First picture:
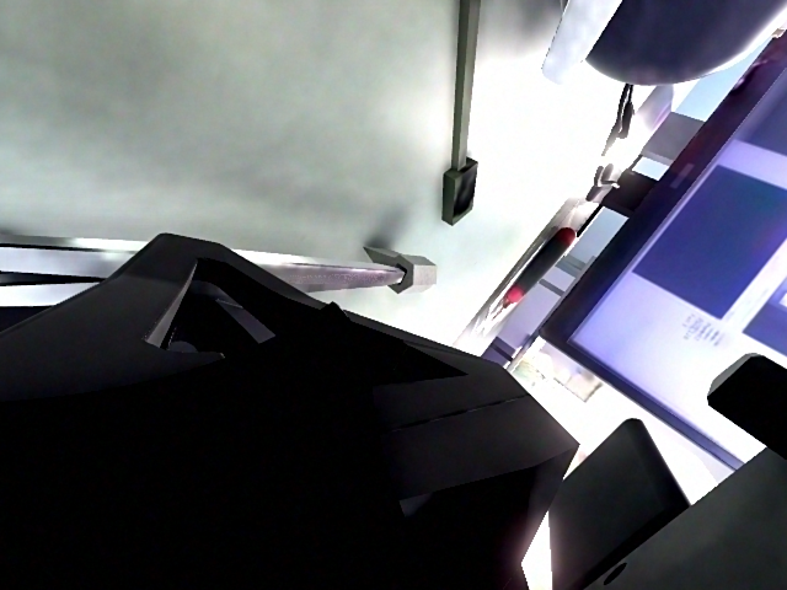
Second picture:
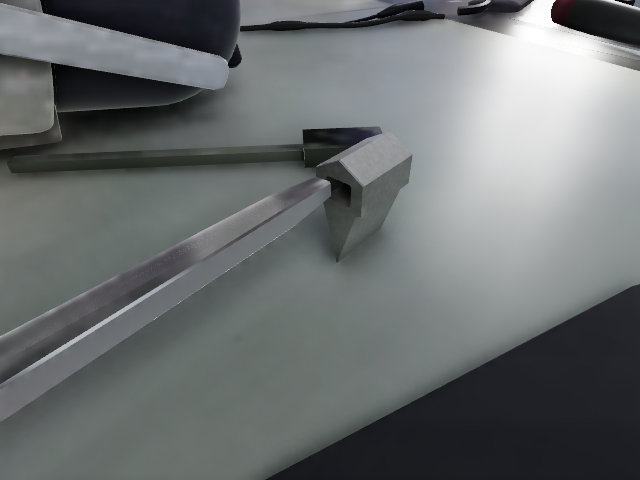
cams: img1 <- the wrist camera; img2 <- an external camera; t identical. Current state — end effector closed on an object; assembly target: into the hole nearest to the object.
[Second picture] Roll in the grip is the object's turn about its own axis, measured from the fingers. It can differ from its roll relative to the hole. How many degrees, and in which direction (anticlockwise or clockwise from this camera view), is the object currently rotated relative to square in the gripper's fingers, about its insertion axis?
5°, anticlockwise

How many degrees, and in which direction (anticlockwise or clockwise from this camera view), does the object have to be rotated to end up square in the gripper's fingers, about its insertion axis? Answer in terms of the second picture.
5°, clockwise

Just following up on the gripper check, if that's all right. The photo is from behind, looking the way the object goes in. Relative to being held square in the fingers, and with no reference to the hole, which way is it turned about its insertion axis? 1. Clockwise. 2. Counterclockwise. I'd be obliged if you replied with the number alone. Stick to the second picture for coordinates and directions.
2

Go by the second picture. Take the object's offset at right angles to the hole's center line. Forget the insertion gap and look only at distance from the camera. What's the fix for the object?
Move it away from the camera.

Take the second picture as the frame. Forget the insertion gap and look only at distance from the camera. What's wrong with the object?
Too close to the camera.

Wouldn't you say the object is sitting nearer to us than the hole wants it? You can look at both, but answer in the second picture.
Yes

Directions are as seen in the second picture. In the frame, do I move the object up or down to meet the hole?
down

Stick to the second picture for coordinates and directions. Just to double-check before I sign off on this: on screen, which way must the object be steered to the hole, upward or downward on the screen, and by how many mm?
Downward, 3 mm
